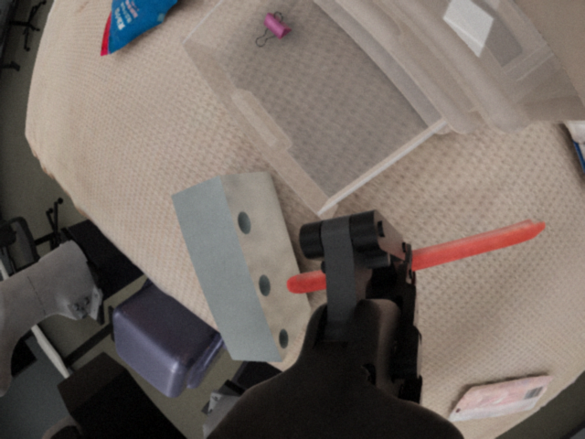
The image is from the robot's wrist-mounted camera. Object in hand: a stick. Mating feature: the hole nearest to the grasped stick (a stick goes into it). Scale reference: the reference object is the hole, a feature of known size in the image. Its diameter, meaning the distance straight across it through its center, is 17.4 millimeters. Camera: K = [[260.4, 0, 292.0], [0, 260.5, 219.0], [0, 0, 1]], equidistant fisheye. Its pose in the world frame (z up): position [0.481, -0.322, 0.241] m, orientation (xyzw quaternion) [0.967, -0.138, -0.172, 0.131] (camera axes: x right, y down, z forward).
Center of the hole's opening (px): (264, 285)
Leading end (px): (289, 285)
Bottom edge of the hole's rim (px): (266, 296)
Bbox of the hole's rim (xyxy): [258, 274, 270, 296]
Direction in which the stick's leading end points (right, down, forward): [-0.91, 0.23, 0.35]
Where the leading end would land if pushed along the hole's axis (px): (266, 288)
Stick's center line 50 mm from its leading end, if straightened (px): (353, 275)
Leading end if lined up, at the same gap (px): (287, 282)
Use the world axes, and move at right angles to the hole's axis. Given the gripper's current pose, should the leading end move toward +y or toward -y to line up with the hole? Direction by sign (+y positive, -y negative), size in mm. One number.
2.9
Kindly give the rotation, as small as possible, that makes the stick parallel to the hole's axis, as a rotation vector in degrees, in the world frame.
[0, -1, 0]
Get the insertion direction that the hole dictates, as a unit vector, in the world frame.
[-1.00, 0.00, 0.00]
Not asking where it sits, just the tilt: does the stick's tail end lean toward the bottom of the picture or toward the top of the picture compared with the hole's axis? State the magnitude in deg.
Up, 1°
